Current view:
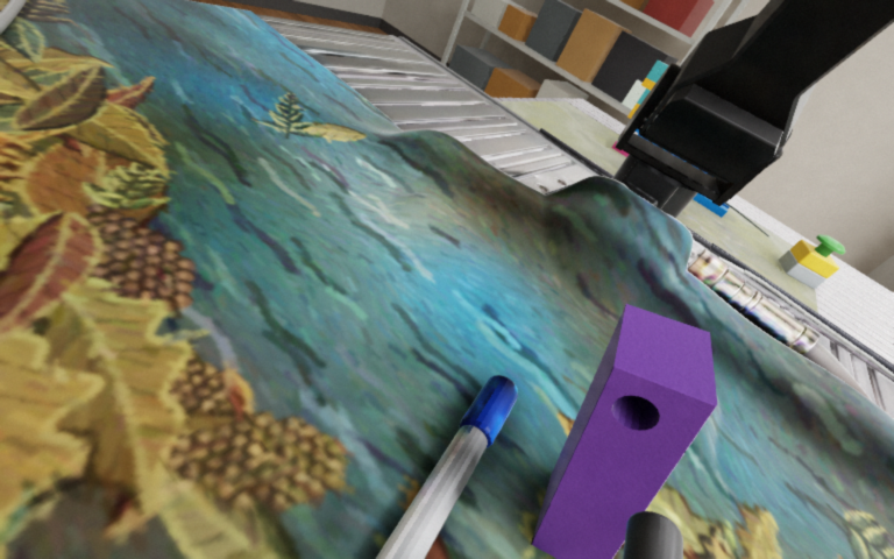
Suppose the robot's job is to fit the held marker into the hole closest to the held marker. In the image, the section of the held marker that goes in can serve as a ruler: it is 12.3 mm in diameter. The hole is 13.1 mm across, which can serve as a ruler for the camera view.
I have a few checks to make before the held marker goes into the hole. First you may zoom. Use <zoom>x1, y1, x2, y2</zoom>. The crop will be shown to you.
<zoom>560, 299, 820, 559</zoom>
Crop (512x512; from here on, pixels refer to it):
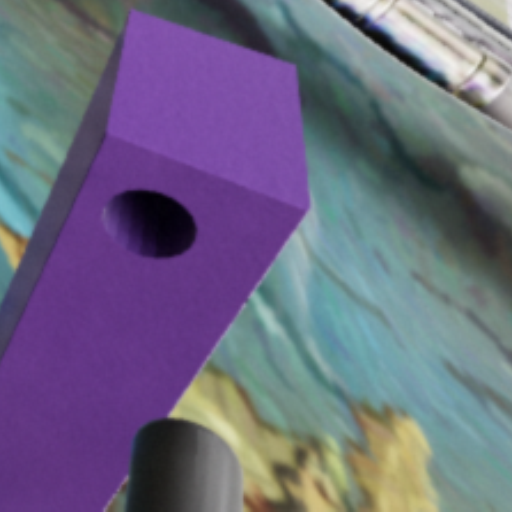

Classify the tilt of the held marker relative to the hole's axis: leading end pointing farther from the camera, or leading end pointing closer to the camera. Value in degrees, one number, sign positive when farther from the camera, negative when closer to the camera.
+1

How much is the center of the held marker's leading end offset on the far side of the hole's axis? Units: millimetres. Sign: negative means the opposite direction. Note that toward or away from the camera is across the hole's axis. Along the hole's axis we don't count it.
+4.0

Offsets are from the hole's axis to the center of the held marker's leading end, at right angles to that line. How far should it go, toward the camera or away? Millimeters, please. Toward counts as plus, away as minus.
+4.0 mm

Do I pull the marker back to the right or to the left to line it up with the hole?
left

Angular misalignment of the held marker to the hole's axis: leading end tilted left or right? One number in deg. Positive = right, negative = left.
0

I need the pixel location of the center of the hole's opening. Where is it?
(148, 224)

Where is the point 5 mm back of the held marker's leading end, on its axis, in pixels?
(184, 483)

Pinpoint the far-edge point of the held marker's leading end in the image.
(183, 477)

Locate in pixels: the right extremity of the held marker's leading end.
(241, 461)

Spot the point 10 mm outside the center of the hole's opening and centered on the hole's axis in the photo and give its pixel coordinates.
(142, 272)

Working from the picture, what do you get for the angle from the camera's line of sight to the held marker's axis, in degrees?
52°

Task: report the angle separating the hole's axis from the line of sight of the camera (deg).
42°

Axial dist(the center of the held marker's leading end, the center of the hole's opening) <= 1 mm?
No

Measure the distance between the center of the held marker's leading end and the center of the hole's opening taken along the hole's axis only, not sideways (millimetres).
32.5 mm

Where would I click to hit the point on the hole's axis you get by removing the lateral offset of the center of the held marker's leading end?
(127, 406)

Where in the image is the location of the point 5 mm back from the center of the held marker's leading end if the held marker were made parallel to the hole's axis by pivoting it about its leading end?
(184, 483)

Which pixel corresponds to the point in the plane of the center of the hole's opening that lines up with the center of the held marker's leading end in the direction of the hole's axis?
(196, 254)
